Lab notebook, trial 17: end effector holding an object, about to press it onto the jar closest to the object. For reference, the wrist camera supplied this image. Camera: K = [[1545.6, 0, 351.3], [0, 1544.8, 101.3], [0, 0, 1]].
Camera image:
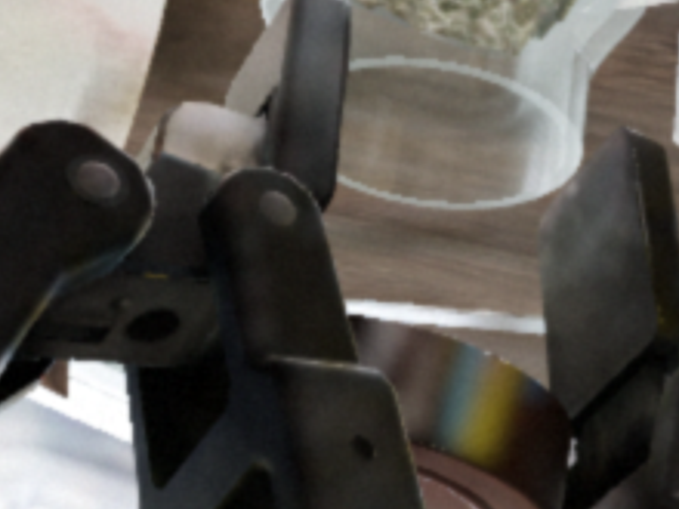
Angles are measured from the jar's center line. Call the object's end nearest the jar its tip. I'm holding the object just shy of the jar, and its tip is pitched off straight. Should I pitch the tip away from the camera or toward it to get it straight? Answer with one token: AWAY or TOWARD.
TOWARD

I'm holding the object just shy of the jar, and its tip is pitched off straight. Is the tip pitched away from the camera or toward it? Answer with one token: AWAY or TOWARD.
AWAY

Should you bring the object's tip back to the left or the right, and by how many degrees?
The left, 5°

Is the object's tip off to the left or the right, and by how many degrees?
The right, 5°

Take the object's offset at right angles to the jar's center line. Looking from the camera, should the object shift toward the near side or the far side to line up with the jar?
Near side

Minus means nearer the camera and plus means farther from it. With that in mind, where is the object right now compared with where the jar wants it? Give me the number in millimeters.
+2.6 mm

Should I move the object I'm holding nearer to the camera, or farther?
I should move it nearer.
